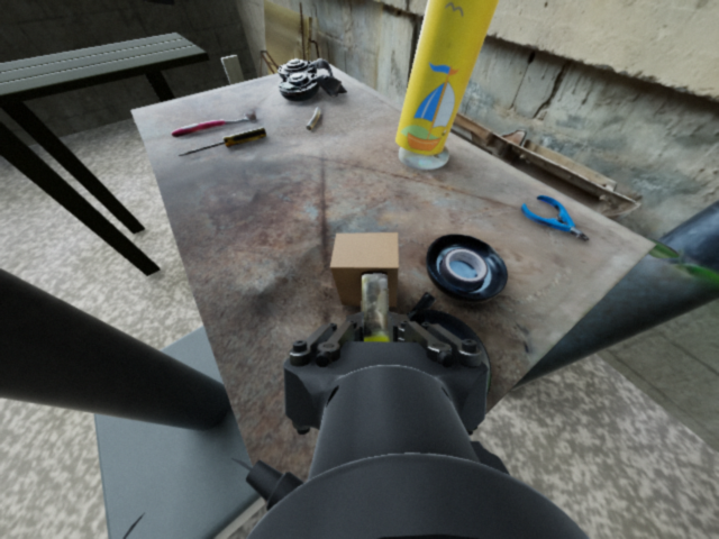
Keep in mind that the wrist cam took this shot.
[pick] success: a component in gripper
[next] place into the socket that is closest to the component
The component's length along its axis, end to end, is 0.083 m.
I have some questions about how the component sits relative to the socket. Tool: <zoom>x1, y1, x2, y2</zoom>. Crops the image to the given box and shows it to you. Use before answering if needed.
<zoom>310, 250, 440, 380</zoom>
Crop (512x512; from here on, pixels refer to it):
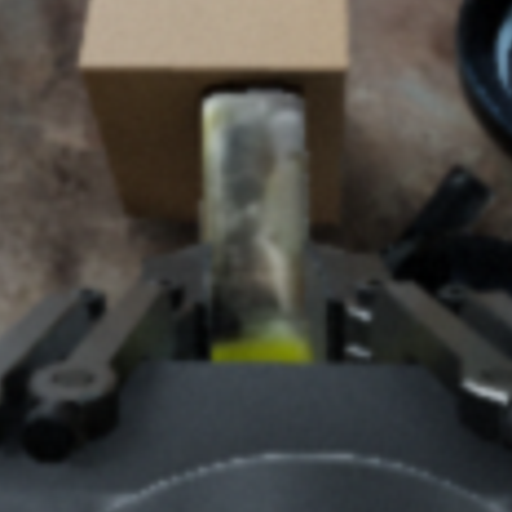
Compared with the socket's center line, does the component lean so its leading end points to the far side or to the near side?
Near side
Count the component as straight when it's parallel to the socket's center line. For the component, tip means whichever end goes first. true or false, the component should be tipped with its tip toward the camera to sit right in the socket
false
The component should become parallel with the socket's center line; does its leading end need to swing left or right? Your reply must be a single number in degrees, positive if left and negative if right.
-4.6
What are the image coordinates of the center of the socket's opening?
[252, 98]
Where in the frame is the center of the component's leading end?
[251, 101]
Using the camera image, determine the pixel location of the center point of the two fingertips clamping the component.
[255, 253]
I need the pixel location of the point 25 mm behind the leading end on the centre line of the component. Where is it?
[255, 195]
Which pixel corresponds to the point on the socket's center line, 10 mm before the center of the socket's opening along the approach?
[250, 131]
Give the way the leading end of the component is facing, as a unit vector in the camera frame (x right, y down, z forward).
[0.00, -0.85, 0.52]
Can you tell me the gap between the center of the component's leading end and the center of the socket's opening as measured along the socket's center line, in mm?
4.0
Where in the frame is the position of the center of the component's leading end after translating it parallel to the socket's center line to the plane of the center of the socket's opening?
[252, 88]
